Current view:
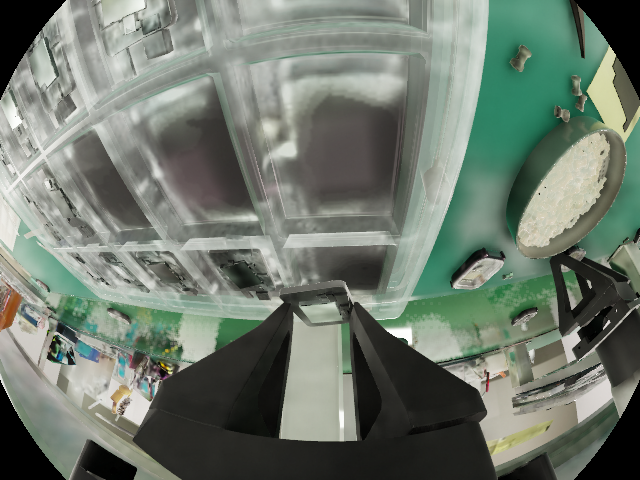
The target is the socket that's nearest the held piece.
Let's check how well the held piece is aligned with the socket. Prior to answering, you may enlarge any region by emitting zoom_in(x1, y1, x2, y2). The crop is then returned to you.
zoom_in(220, 170, 470, 420)
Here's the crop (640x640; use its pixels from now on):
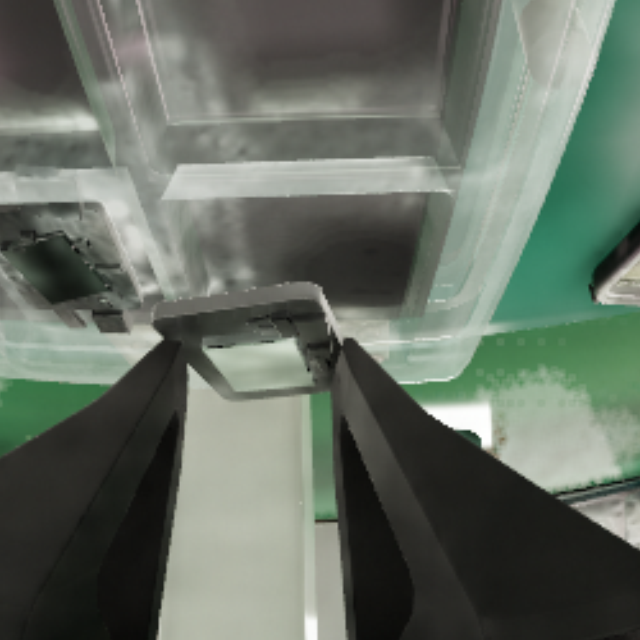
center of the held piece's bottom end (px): (264, 343)
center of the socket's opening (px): (311, 301)
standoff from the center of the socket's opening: 9 mm
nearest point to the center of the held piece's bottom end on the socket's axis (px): (312, 345)
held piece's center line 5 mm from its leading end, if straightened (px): (263, 368)
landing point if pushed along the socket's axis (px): (265, 299)
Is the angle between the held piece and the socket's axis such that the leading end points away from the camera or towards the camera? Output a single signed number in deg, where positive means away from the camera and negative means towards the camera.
1
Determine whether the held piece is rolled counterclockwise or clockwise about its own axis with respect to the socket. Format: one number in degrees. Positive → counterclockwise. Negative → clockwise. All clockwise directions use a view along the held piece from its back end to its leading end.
14
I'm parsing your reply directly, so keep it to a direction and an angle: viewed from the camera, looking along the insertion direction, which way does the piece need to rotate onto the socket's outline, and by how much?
clockwise 14°
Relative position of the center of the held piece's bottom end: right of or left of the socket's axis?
left
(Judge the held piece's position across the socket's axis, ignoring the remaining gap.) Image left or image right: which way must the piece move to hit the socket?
Image right
